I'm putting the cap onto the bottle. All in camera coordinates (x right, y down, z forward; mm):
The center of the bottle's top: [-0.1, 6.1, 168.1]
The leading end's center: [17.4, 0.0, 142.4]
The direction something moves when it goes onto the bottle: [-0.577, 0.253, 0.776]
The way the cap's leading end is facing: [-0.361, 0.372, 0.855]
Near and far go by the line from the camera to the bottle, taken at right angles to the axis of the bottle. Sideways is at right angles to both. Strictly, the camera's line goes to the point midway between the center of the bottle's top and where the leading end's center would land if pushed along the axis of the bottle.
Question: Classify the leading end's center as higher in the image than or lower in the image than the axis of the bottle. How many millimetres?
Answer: Lower, 1.5 mm
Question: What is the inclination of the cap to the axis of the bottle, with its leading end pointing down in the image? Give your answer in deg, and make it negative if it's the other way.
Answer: +10.7
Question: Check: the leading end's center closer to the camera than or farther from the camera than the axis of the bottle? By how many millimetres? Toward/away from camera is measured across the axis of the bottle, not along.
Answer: Closer, 1.7 mm
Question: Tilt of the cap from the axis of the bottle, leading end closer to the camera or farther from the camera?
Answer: Farther
